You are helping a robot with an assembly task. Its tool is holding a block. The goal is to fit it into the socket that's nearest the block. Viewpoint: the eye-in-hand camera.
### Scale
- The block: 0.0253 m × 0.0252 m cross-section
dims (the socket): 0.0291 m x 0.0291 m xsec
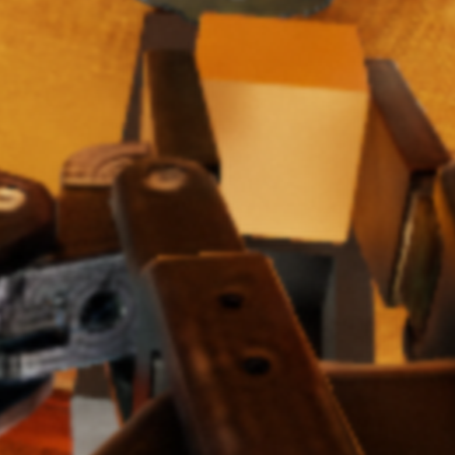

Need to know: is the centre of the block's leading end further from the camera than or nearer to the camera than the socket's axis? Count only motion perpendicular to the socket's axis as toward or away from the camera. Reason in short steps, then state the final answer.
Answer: Leading end at (264, 194), socket at (250, 312)
Gap along the axis ≈ 23.1 mm
Pushed straight in, it lands at (250, 286)
Its miss has a component of 26.6 px further from the camera
Scale that way ≈ 4.48 px/mm
Offset = 26.6 / 4.48 = 5.9 mm
Answer: Further

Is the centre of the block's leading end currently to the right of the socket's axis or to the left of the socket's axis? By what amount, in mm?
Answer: Left, 0.8 mm

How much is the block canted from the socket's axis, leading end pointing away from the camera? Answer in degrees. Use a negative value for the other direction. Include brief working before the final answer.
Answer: If it were straight, the block would be seen about 44° from end-on
It's seen about 60° from end-on
Its rear end leans 60 - 44 = 16° further from the camera, so its leading end points nearer to the camera
Answer: -16

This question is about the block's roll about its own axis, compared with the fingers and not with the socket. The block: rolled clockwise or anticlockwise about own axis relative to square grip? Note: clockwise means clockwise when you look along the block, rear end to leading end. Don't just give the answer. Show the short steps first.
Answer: Across its leading end, its midline runs from (185, 187) to (342, 201)
Square in the fingers, that would run from (185, 193) to (340, 195)
So it's rolled about 9° clockwise
Answer: Clockwise
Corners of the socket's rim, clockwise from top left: (174, 242), (334, 256), (334, 389), (156, 373)
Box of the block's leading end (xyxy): [179, 150, 346, 244]
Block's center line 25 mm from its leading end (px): (280, 50)
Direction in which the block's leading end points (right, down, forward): [-0.03, 0.92, 0.39]
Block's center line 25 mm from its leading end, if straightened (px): (280, 74)
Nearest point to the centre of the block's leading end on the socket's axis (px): (264, 222)
